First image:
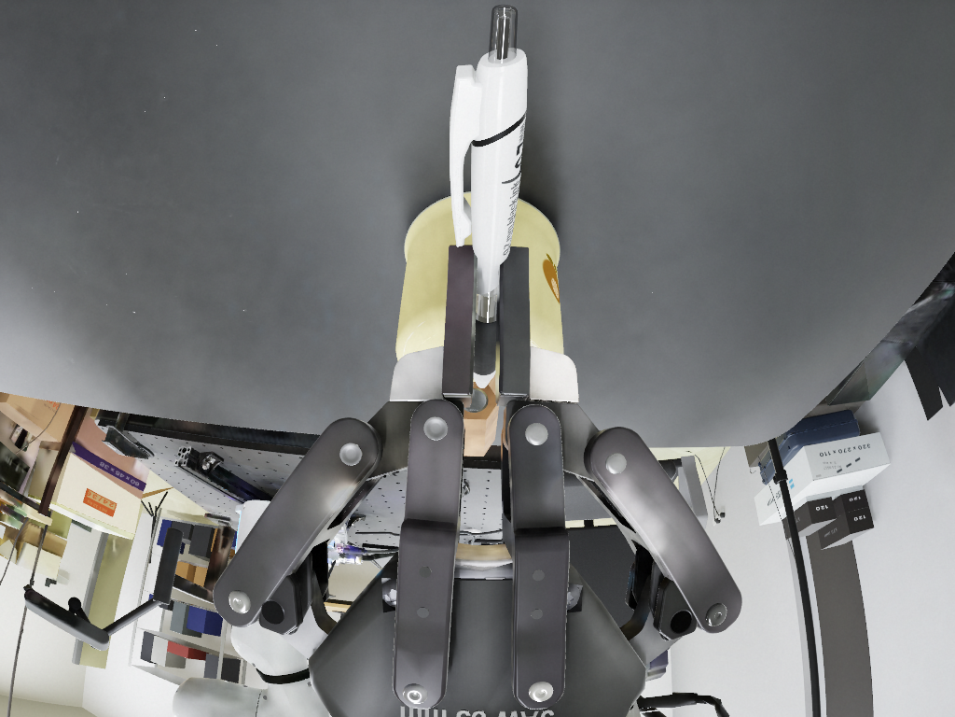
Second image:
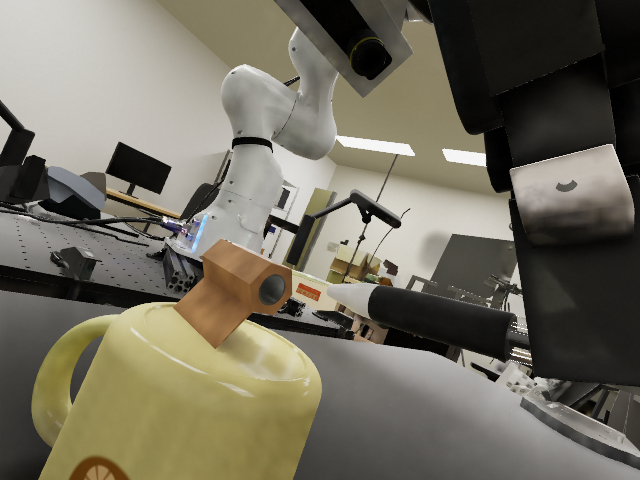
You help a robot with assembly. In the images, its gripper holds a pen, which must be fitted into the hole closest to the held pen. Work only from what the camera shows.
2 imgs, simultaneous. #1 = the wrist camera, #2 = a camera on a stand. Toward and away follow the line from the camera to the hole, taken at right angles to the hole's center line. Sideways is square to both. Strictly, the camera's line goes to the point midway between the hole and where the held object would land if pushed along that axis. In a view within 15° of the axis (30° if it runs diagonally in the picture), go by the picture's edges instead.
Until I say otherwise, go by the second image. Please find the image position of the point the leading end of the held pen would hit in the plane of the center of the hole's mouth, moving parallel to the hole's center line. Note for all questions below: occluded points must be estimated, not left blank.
(276, 264)
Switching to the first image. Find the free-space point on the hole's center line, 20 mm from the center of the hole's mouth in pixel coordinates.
(474, 375)
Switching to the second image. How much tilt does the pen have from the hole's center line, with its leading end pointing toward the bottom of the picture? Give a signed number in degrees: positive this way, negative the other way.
8.5
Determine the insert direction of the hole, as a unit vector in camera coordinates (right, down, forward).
[-0.68, -0.24, 0.69]
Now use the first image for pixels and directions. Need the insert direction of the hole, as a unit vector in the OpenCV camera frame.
[-0.02, 0.58, 0.81]
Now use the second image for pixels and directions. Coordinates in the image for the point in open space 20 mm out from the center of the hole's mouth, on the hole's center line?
(305, 309)
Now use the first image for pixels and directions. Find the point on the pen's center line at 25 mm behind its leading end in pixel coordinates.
(483, 353)
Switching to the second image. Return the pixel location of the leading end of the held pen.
(330, 290)
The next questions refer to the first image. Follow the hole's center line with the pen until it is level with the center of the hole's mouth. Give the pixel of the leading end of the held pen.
(480, 419)
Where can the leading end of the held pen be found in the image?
(482, 383)
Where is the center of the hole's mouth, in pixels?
(474, 400)
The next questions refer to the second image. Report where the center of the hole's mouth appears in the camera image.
(272, 289)
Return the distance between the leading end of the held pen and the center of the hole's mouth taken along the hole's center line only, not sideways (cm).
2.96
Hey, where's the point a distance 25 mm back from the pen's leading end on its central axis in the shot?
(397, 307)
